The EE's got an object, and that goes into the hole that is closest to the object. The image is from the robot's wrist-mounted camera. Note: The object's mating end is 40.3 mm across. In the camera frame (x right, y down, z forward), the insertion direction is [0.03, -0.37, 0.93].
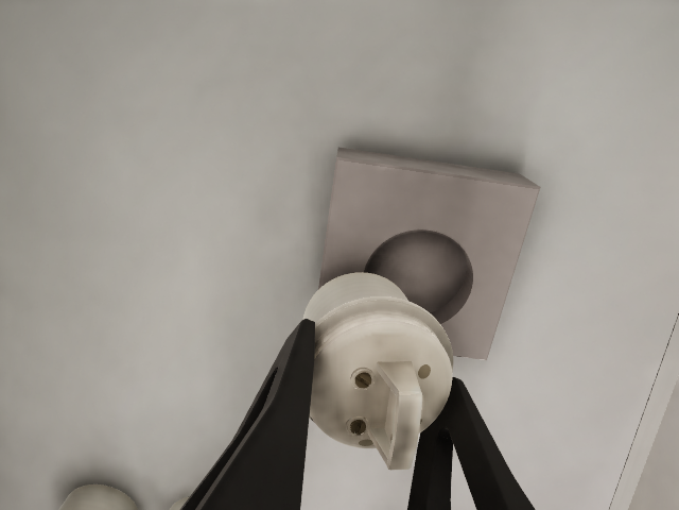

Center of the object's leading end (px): (357, 322)
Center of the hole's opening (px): (417, 281)
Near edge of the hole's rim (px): (411, 230)
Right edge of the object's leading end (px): (409, 310)
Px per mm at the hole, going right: 2.7
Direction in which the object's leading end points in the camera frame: [-0.13, -0.34, 0.93]
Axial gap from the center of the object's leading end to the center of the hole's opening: 10 mm
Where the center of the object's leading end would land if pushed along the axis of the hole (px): (356, 309)

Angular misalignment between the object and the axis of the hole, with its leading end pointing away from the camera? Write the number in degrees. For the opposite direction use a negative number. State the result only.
1

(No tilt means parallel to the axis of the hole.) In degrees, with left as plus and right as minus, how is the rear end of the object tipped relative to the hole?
-9°

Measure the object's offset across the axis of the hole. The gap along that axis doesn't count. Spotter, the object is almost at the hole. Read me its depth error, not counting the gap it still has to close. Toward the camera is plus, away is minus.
-8 mm

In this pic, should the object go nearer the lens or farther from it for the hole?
Nearer

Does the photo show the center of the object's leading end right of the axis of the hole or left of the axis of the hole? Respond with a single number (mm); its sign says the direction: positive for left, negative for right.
24

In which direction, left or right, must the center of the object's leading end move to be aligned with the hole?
Right
